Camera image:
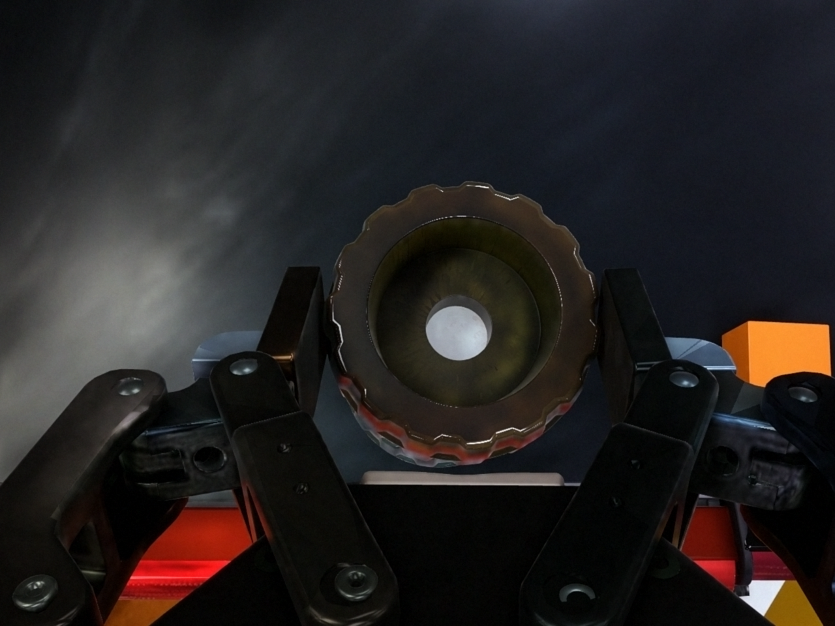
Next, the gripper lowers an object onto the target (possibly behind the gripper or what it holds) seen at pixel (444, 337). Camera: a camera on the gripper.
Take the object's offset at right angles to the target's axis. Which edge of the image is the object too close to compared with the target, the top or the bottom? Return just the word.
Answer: bottom
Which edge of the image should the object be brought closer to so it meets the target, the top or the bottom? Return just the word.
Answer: top
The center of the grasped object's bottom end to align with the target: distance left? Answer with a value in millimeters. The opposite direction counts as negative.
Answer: 2.5
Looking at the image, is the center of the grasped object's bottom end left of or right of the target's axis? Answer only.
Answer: Right
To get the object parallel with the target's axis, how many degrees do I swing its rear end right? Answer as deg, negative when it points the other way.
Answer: 0
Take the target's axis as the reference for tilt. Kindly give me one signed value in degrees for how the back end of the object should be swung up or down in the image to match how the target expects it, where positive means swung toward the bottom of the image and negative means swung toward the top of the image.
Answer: +2°
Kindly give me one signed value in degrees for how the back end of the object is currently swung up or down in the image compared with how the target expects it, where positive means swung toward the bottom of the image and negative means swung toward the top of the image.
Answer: -2°
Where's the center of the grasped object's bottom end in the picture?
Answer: (455, 337)
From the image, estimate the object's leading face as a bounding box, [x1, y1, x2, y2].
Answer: [329, 217, 580, 464]
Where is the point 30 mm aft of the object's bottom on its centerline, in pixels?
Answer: (463, 311)
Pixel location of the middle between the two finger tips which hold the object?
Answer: (466, 295)
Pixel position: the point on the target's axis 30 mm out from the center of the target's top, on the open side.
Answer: (451, 316)
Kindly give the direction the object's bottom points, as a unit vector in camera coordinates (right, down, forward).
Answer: [-0.01, 0.21, 0.98]
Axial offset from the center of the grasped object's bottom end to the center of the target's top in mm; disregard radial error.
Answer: Unclear from nearly end-on: roughly 0 to 13 mm. A side view would settle it.
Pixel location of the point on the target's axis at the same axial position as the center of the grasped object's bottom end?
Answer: (445, 333)
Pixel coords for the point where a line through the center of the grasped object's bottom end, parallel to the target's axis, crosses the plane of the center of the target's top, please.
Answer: (454, 340)
